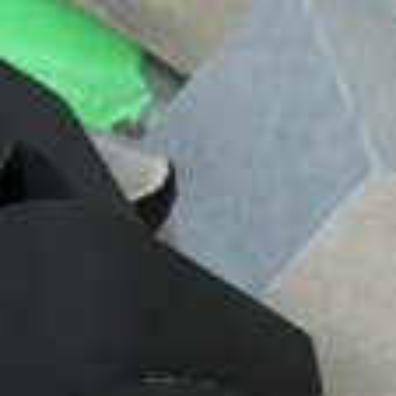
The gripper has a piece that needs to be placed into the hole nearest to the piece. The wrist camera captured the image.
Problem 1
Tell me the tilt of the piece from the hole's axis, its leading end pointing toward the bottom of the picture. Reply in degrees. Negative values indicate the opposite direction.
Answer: 3
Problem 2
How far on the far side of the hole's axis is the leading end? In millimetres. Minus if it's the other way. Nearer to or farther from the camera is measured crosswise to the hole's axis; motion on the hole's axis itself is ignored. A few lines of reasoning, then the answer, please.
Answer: Leading end at x=160, y=184, hole at x=147, y=214
Gap along the axis ≈ 2.5 mm
Pushed straight in, it lands at x=181, y=189
Its miss has a component of 26.8 px to the near side
Scale that way ≈ 5.67 px/mm
Offset = 26.8 / 5.67 = 4.7 mm
=> -4.7
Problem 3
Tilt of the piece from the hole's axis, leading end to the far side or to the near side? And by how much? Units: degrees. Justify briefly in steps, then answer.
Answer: If it were straight, the piece would be seen about 56° from end-on
It's seen about 47° from end-on
Its tail end leans 56 - 47 = 9° to the near side, so its leading end points to the far side
=> 9 deg to the far side
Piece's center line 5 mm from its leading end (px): x=124, y=170
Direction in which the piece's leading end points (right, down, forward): [0.71, 0.36, 0.61]
